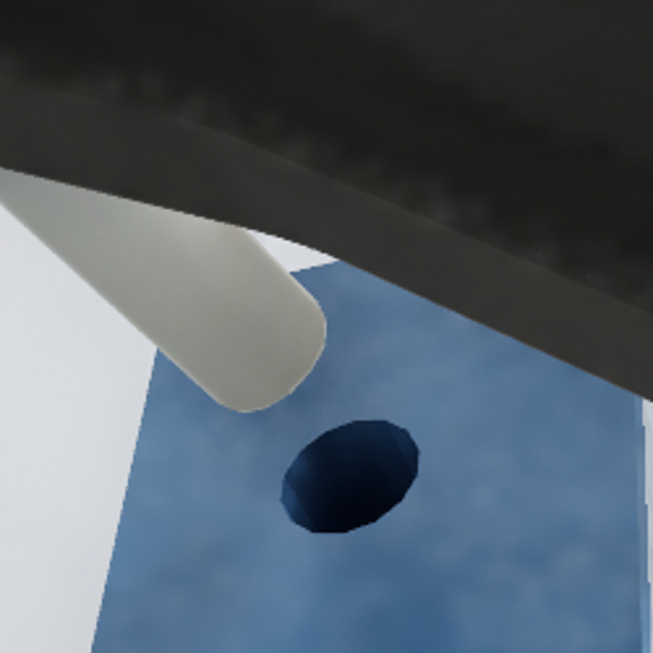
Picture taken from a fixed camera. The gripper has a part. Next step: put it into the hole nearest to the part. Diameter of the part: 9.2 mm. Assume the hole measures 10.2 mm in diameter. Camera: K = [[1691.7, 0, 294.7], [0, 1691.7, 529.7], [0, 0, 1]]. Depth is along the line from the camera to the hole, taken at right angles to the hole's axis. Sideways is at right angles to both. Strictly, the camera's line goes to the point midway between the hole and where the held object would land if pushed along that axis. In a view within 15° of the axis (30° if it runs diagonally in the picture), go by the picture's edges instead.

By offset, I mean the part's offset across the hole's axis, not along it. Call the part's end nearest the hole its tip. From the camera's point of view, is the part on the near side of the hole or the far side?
The far side.
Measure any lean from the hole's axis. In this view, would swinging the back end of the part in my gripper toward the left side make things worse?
Yes
